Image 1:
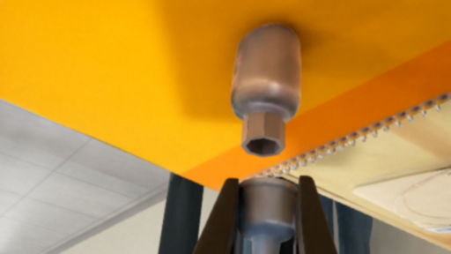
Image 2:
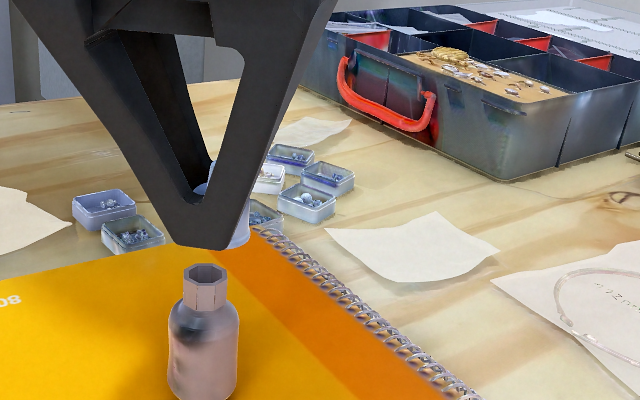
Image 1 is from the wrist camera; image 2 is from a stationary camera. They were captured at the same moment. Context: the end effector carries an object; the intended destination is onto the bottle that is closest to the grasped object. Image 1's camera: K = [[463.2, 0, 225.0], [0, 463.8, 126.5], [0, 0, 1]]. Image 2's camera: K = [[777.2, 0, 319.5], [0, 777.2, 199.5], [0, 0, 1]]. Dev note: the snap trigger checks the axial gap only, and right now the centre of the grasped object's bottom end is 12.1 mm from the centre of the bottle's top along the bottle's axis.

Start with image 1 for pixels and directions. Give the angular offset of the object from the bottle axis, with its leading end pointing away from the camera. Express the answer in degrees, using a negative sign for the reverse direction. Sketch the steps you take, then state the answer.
Leading end at (267, 189)
10 mm back along its center line: (265, 223)
If it were straight, that would be at (266, 223)
The difference has a component of 0.0 px away from the camera
At about 1.31 px/mm, that's 0.0 / 1.31 = 0.0 mm
Its tail end leans asin(0.0 / 10) = 0° that way
Answer: 0

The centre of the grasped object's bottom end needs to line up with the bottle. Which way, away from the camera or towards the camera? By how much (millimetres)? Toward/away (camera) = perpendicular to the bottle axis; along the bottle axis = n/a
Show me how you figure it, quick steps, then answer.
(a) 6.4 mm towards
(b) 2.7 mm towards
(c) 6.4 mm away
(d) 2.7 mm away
Image 1: leading end at (267, 189), bottle at (262, 146)
Image 2: leading end at (218, 235), bottle at (205, 274)
Let g be the gap along the axis, d the offset away from image 1's camera, and s the offset to the right in image 1
s ≈ 1.7 mm
In image 1 it looks 11.8 mm out along the axis: 0.87 g + 0.49 d = 11.8
In image 2 it looks 3.1 mm across the axis (right is positive): 0.95 d + 0.32 s = 3.1
Solving: g = 12.0 mm, d = 2.7 mm
Answer: b
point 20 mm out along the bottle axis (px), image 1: (260, 211)
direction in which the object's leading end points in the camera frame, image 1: [0.08, -0.85, 0.52]
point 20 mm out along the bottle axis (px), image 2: (208, 210)
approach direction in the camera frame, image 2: [-0.10, 0.90, 0.43]
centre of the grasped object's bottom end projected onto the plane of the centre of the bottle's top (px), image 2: (216, 273)
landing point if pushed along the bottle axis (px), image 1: (268, 151)

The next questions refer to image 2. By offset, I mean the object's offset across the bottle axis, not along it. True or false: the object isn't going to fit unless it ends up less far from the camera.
True
